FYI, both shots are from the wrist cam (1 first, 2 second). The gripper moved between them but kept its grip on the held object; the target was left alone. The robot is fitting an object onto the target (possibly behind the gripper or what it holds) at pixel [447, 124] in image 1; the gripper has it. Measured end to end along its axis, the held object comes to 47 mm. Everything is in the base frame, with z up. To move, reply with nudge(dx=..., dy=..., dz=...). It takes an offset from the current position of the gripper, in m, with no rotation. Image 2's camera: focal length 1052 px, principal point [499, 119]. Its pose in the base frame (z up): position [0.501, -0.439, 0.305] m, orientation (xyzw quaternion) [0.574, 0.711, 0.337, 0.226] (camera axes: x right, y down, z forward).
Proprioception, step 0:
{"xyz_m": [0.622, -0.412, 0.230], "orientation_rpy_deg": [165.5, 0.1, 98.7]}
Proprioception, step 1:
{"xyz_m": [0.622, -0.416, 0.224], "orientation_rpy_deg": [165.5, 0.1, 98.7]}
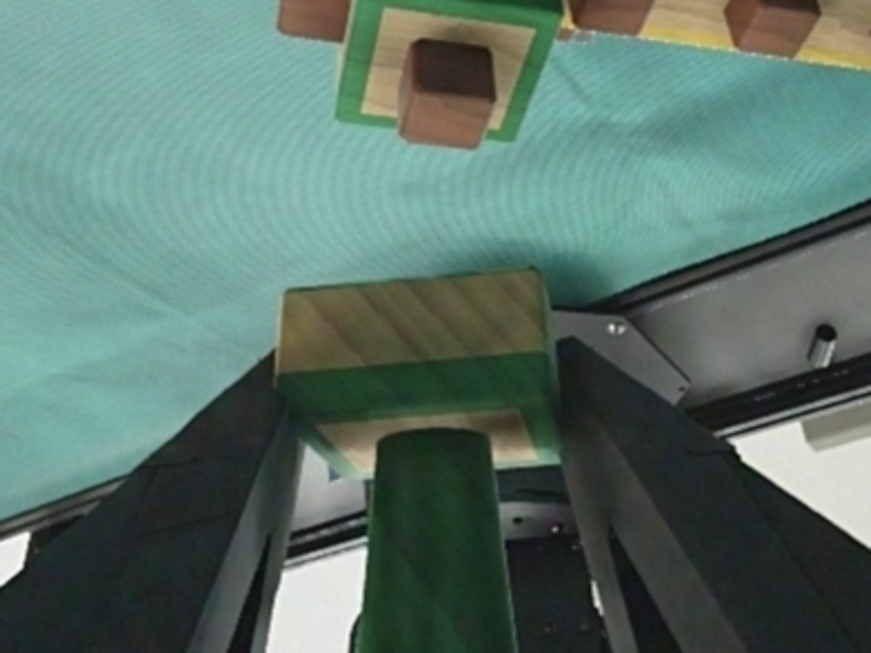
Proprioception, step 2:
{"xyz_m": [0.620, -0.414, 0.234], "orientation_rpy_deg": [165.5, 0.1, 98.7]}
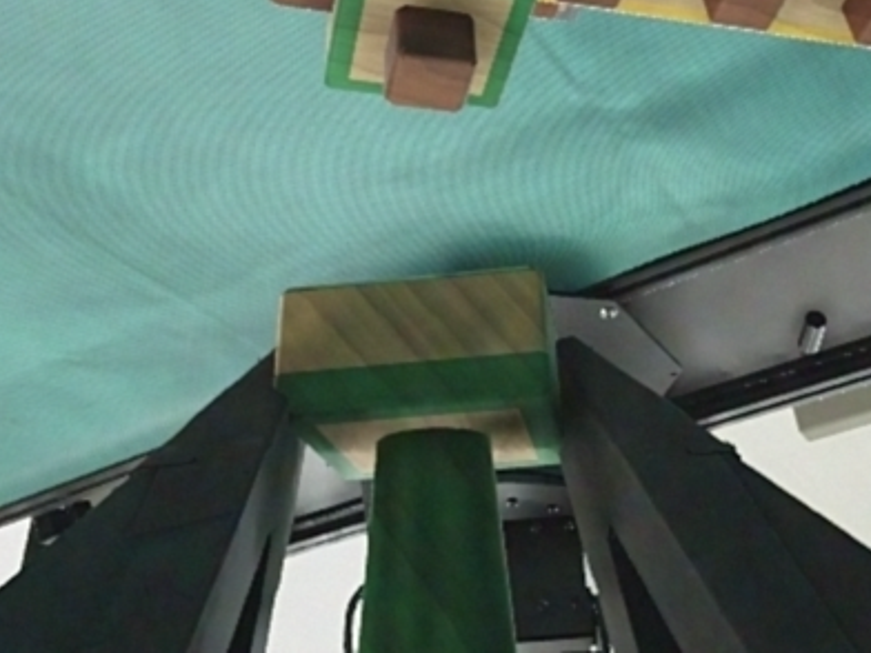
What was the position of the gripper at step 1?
[0.622, -0.416, 0.224]
